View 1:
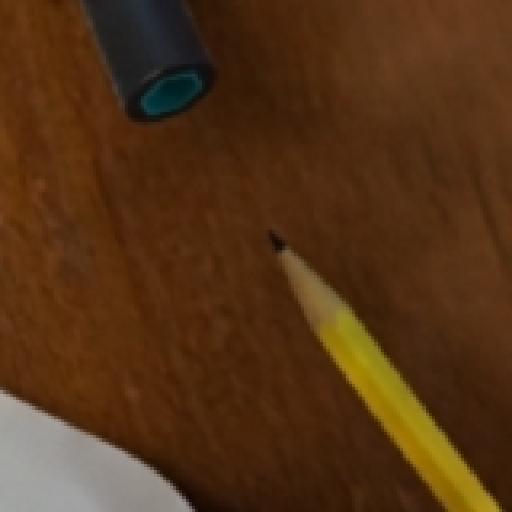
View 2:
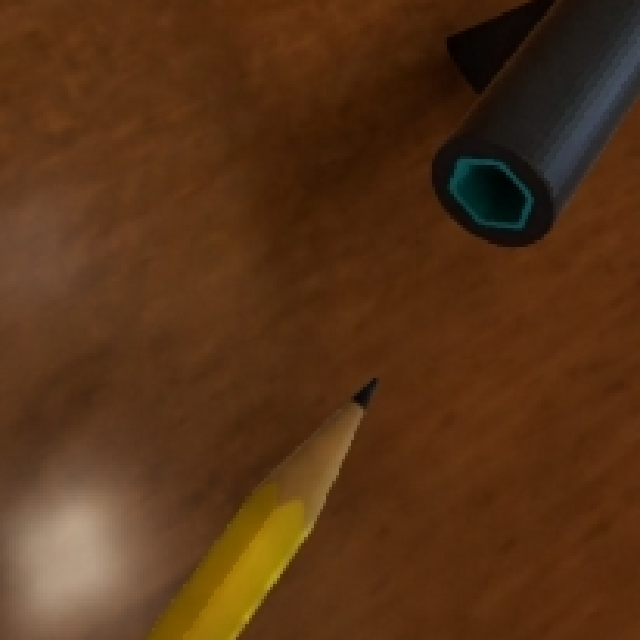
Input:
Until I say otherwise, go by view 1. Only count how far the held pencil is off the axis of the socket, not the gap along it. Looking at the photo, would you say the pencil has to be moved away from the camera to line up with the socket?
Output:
No
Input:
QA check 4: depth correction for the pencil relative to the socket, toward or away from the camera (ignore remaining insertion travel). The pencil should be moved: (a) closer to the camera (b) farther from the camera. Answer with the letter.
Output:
a
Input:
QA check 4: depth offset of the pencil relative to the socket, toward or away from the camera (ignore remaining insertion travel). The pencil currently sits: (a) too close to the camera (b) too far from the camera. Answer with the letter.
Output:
b
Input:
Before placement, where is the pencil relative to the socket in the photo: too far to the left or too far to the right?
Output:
It's too far to the right.
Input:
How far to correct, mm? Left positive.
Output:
4.9 mm
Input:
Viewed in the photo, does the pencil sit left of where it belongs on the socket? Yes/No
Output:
No
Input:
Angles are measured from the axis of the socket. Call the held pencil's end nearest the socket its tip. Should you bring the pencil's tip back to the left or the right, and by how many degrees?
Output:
The right, 8.2°
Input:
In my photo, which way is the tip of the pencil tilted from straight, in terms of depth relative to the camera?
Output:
Toward the camera
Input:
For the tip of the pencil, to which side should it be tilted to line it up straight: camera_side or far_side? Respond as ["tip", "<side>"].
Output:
["tip", "far_side"]
